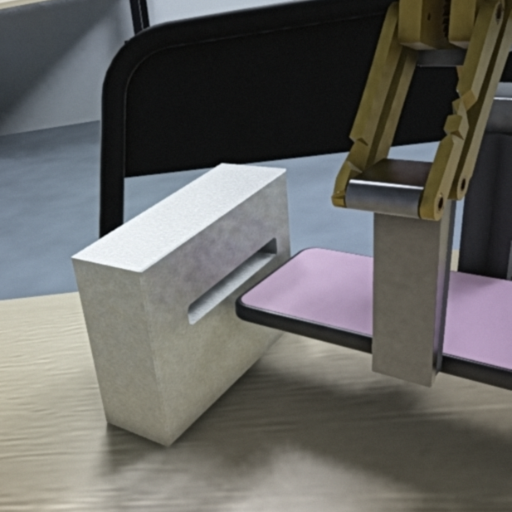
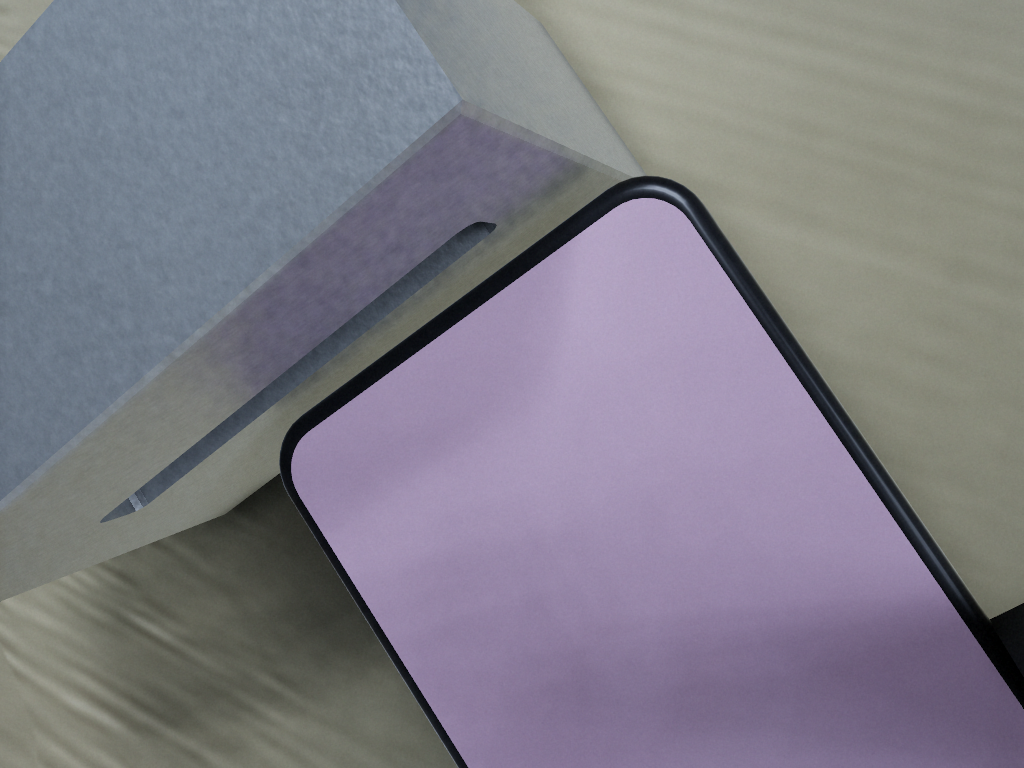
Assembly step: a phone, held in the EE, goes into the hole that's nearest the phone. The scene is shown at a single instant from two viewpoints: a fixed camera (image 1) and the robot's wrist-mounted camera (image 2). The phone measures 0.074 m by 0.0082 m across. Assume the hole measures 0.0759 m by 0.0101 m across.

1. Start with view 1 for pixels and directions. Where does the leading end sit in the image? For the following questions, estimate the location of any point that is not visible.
(269, 279)
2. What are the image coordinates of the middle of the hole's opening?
(235, 278)
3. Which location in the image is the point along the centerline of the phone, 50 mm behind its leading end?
(370, 300)
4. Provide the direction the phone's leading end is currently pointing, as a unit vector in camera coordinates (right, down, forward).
[-0.73, -0.21, 0.66]
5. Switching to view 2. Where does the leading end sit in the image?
(450, 308)
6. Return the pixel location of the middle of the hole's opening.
(284, 385)
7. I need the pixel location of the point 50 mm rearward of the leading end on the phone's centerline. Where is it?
(644, 606)
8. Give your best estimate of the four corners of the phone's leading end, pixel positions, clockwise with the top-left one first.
(272, 433), (636, 164), (645, 171), (298, 426)
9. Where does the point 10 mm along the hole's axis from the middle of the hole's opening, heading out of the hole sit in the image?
(321, 444)
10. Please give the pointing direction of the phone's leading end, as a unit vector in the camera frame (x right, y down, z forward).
[-0.54, -0.83, 0.08]
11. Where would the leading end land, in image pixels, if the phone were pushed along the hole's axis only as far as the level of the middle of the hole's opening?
(437, 288)
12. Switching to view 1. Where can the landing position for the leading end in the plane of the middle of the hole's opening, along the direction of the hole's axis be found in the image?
(262, 277)
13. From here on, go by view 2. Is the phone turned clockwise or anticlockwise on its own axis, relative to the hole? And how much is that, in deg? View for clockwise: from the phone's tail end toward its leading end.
Clockwise, 3°
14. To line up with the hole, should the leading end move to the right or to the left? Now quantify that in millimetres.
Left, 25.6 mm
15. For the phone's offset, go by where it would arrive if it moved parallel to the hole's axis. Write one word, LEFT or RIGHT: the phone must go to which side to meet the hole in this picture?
LEFT
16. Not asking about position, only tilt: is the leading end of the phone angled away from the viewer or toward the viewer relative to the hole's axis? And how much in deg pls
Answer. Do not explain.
Toward, 1°
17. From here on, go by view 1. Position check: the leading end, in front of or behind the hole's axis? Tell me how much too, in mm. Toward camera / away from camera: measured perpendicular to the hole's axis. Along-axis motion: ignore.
Behind, 25.5 mm
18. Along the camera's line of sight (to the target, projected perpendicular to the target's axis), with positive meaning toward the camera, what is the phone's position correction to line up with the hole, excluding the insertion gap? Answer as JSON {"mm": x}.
{"mm": 25.5}
